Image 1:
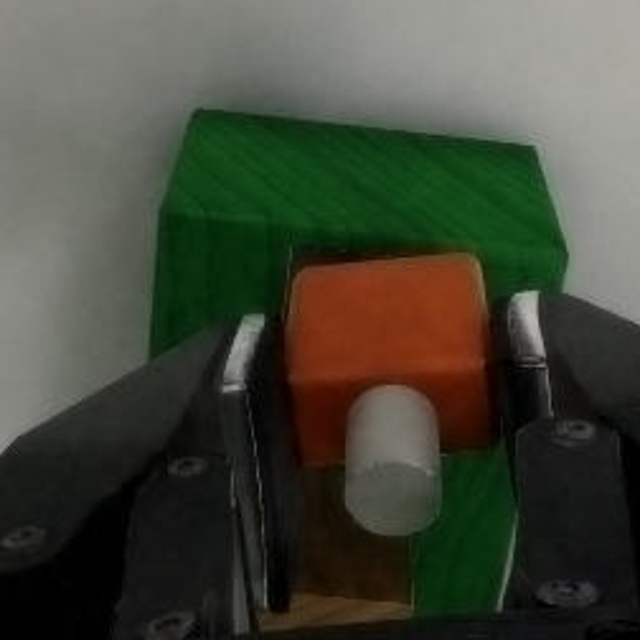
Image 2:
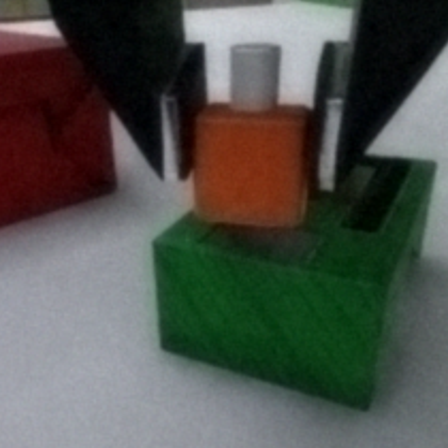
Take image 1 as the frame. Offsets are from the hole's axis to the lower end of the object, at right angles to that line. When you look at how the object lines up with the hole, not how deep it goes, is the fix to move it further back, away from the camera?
Yes
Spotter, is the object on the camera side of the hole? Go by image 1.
Yes
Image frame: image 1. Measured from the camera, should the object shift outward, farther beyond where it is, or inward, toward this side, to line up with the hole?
Outward
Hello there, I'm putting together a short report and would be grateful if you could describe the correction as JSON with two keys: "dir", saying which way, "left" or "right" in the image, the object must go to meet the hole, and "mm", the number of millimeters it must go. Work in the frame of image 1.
{"dir": "left", "mm": 2}
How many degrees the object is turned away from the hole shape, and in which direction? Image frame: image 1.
14° counterclockwise
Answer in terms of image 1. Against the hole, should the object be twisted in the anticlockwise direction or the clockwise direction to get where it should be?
clockwise
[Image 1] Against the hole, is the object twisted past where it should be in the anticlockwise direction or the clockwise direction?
anticlockwise
